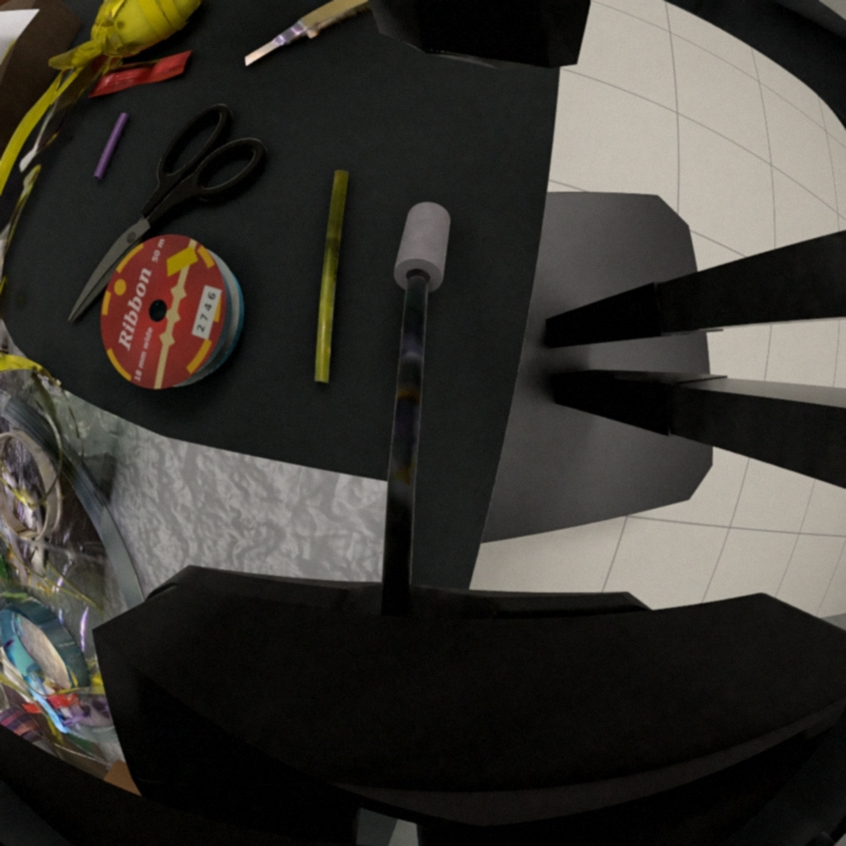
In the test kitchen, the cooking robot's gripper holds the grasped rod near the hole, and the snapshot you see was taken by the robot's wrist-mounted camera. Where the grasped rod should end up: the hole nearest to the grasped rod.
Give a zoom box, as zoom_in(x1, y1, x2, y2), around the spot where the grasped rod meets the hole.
zoom_in(380, 240, 480, 340)
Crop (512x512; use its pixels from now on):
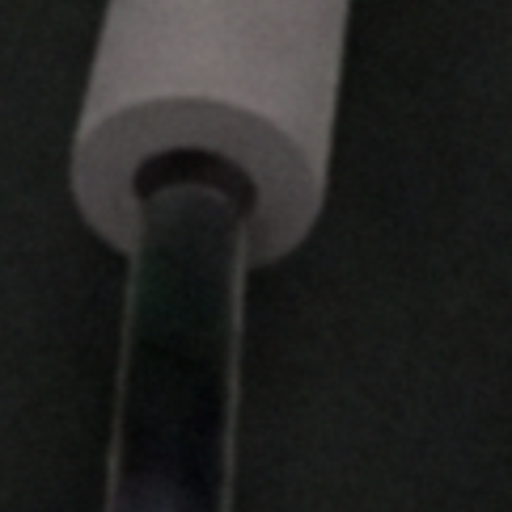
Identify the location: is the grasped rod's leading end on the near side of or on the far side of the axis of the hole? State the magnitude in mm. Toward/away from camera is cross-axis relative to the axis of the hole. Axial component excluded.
0.5 mm to the far side
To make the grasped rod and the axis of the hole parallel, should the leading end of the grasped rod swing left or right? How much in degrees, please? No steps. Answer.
4 degrees right
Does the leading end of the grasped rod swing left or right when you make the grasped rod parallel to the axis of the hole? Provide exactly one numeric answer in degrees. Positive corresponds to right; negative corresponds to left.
4
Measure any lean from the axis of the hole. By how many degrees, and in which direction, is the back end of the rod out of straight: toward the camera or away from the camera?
3°, away from the camera
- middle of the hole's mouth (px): [194, 188]
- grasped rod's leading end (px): [191, 208]
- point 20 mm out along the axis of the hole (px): [158, 388]
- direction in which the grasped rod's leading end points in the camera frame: [0.05, -0.91, 0.40]
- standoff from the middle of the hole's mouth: 1.6 mm
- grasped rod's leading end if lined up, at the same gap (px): [192, 203]
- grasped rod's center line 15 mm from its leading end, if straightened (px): [164, 357]
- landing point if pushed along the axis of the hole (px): [194, 193]
